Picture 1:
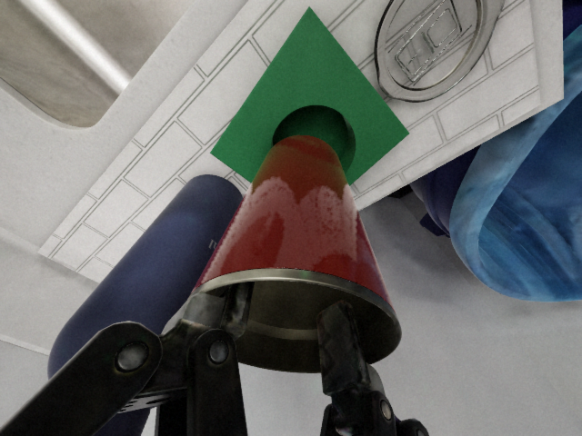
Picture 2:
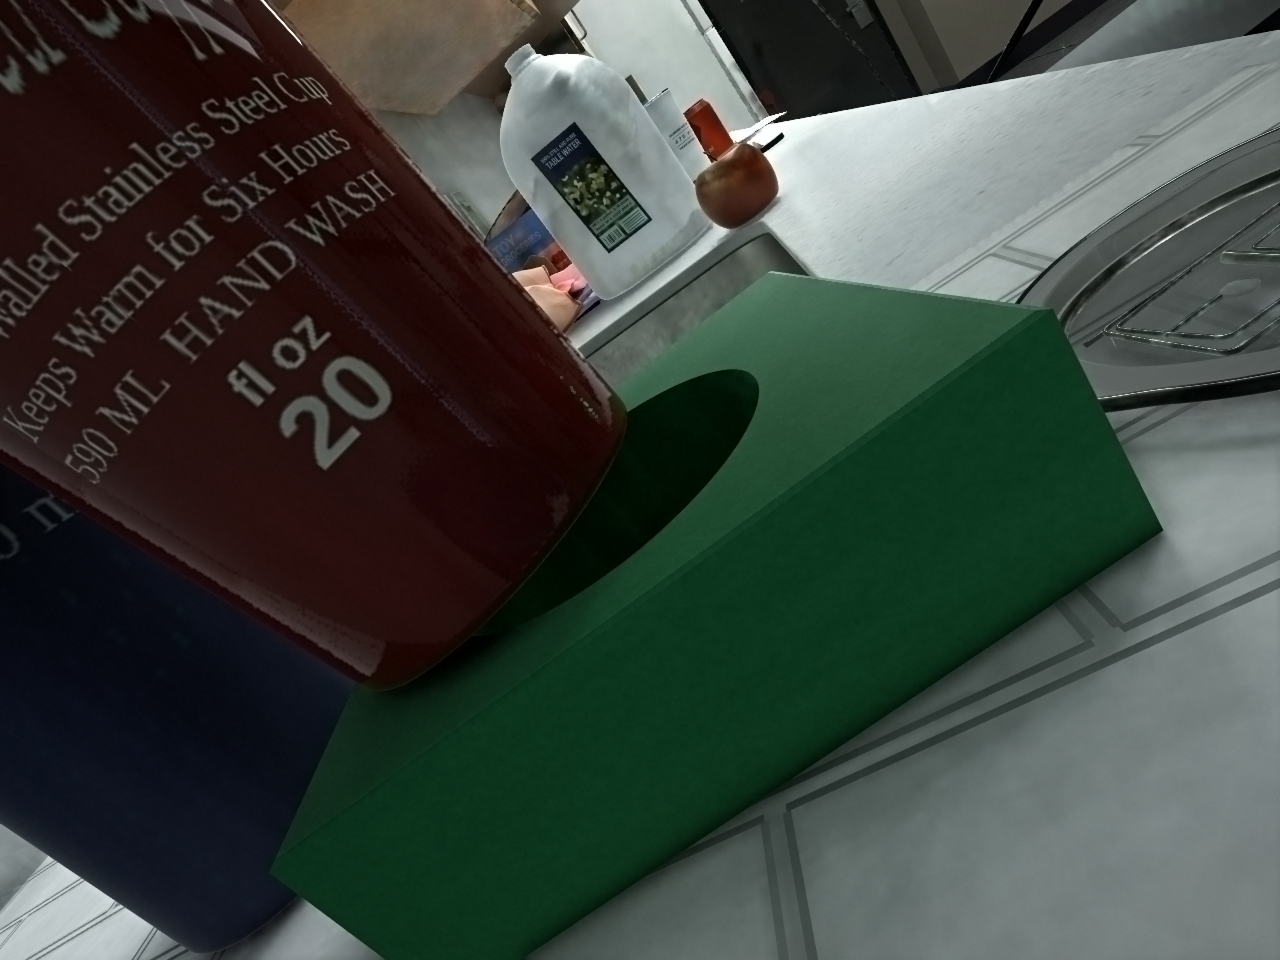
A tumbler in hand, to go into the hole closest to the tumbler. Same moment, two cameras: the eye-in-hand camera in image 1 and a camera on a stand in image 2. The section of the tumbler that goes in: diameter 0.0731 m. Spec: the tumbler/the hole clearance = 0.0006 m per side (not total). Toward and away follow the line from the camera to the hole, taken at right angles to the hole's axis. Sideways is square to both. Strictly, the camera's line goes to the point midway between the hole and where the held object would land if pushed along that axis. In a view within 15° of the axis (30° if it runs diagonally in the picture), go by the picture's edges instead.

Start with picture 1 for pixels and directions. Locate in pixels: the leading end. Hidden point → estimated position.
(301, 172)
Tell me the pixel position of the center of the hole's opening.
(313, 152)
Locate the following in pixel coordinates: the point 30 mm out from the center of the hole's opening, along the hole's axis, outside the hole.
(316, 165)
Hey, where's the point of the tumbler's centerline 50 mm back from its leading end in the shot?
(299, 206)
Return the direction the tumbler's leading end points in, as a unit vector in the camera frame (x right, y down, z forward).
[0.08, -0.64, 0.76]
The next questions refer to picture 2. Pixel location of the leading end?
(501, 538)
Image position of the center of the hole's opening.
(595, 489)
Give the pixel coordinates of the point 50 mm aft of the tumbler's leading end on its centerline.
(281, 349)
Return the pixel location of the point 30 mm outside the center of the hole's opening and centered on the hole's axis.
(494, 367)
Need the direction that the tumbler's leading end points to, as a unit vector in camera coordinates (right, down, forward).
[0.69, 0.66, 0.30]
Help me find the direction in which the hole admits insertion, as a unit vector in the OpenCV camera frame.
[0.59, 0.74, 0.32]
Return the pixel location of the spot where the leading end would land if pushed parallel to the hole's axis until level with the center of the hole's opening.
(517, 555)
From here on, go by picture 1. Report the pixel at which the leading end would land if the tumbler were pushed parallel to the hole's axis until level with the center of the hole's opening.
(301, 170)
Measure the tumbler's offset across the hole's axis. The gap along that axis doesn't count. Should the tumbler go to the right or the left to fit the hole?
It should go to the right.
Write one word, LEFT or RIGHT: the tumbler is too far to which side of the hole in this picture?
LEFT
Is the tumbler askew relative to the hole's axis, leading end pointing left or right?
Right
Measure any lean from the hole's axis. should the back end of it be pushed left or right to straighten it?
right
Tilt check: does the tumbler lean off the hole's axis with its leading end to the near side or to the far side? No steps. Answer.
Near side
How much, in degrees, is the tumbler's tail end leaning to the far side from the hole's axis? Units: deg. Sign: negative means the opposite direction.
4.0
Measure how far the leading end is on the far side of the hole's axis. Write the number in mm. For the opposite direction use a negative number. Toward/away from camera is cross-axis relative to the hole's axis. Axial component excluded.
15
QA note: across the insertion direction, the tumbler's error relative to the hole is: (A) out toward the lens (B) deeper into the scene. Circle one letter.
B
